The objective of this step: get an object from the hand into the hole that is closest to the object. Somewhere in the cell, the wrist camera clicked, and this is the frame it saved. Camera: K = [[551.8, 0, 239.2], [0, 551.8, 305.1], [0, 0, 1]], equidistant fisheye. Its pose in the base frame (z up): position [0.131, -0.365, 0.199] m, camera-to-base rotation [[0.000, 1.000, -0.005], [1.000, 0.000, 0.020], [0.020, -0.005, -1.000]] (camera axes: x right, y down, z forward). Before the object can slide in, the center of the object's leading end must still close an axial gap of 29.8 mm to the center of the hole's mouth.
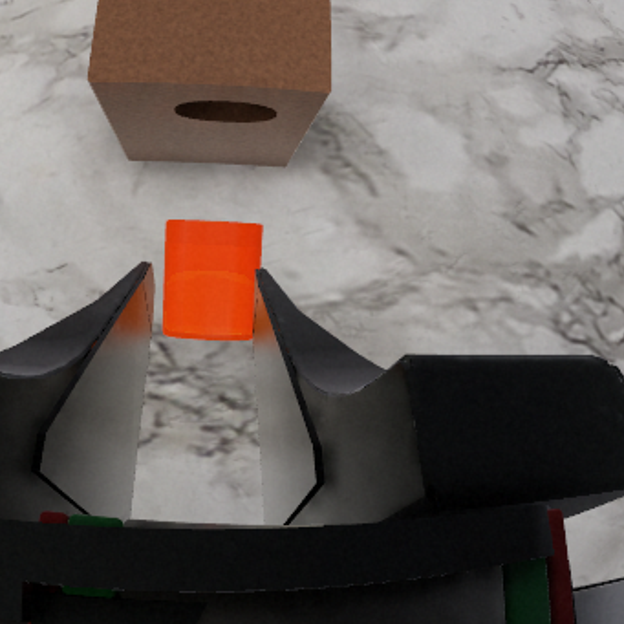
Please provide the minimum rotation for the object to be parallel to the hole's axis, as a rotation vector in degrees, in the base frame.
[0, -6, 0]

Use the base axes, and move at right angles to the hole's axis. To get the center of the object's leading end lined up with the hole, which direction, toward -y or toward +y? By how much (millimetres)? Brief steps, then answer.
Move to the right ≈ 1.6 mm, along [0.04, 1.00, -0.03]
Move away from the viewer ≈ -4.5 mm, along [0.00, -0.03, -1.00]
y: 1.6 × 1.0 + -4.5 × -0.03 = 1.7 mm
Answer: 1.7 mm +y

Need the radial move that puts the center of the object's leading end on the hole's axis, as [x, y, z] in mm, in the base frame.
[0.1, 1.8, 4.4]

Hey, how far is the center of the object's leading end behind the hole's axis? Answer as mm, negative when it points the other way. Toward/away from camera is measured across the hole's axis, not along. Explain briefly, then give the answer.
Leading end at (214, 222), hole at (225, 112)
Gap along the axis ≈ 29.8 mm
Pushed straight in, it lands at (219, 117)
Its miss has a component of 5.5 px away from the viewer
Scale that way ≈ 1.23 px/mm
Offset = 5.5 / 1.23 = 4.5 mm
Answer: 4.5

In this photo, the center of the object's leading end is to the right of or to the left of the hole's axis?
Left

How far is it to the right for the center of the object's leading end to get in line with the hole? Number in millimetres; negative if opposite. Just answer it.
1.6

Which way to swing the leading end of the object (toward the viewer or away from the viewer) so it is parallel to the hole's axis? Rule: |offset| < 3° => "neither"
Away

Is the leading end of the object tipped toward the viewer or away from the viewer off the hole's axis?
Toward

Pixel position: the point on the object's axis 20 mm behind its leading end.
(211, 296)

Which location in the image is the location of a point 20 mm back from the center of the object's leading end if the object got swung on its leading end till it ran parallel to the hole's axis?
(211, 296)

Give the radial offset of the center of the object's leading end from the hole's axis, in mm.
4.7
